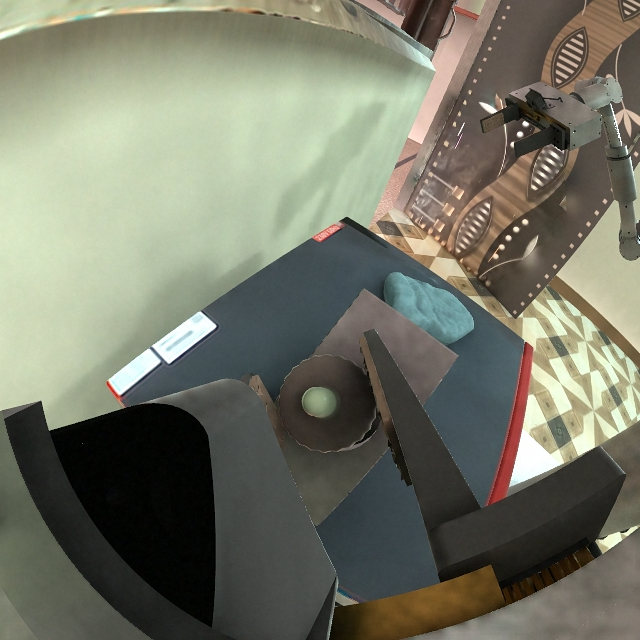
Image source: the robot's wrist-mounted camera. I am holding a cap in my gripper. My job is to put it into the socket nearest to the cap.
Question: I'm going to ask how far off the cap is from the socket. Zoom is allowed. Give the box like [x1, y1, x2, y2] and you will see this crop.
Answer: [280, 300, 440, 460]
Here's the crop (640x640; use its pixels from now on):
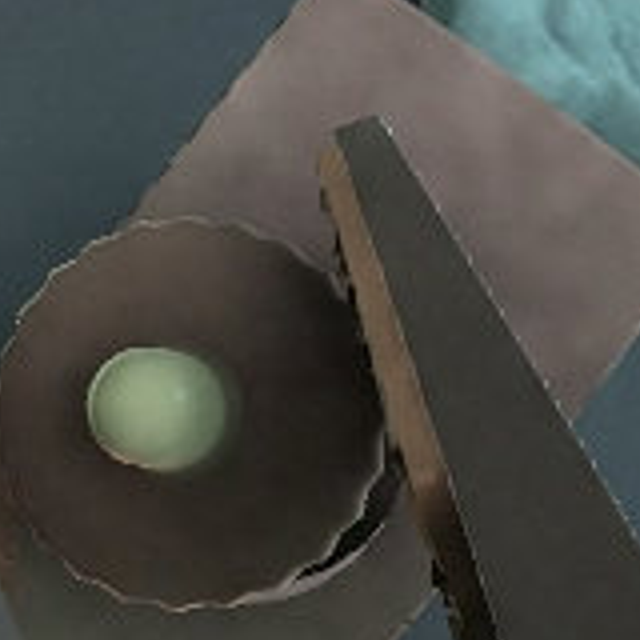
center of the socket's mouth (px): [238, 438]
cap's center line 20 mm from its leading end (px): [150, 407]
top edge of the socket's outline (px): [237, 272]
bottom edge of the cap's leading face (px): [197, 605]
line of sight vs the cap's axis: 11.1 degrees
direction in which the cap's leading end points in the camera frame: [0.22, 0.28, 0.93]
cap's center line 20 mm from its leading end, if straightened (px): [150, 417]
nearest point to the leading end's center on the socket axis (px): [202, 445]
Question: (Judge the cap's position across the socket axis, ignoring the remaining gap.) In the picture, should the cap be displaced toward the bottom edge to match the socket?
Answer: Yes
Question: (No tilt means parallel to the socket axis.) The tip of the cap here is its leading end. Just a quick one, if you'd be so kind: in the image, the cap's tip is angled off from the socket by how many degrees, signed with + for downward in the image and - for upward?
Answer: +2.3°
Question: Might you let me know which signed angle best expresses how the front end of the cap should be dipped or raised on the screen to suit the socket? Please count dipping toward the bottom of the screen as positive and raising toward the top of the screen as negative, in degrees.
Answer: -2.3°
